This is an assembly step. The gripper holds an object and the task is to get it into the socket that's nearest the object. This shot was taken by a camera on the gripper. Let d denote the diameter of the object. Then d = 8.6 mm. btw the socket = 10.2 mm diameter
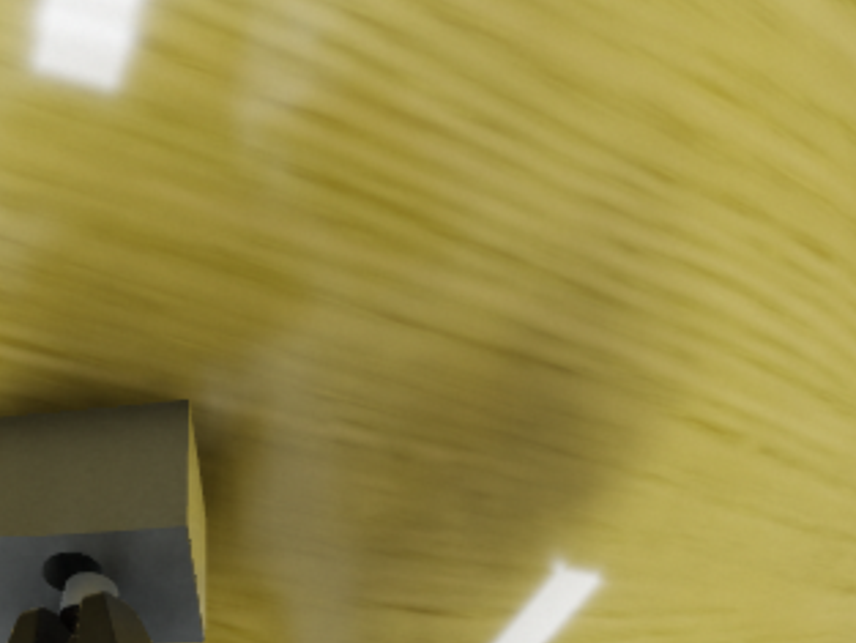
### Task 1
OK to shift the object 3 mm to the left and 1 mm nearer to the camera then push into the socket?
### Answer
No. Tilt the object's tail end 3° to the right, pivoting on its leading end. Then make that move, and guide it straight in.
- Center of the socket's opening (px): (72, 573)
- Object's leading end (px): (92, 588)
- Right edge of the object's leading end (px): (118, 592)
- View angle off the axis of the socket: 48°
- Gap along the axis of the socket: 2 mm
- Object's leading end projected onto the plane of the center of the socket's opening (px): (93, 579)
